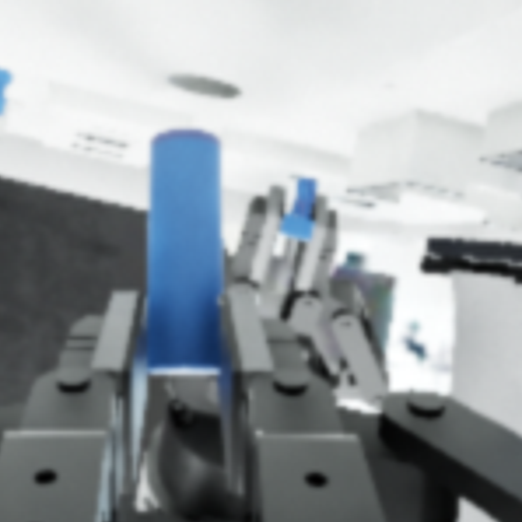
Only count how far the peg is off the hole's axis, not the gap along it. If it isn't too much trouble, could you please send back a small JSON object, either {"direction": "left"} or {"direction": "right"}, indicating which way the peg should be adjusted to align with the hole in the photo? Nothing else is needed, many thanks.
{"direction": "right"}

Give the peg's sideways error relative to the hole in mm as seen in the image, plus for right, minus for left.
-1.7 mm

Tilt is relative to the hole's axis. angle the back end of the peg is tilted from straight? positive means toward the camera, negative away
+11.9°

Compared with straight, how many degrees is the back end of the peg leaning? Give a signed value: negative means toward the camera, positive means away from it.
-11.9°

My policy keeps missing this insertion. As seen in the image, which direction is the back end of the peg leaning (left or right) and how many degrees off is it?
Right, 10.8 degrees

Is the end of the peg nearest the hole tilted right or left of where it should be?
left
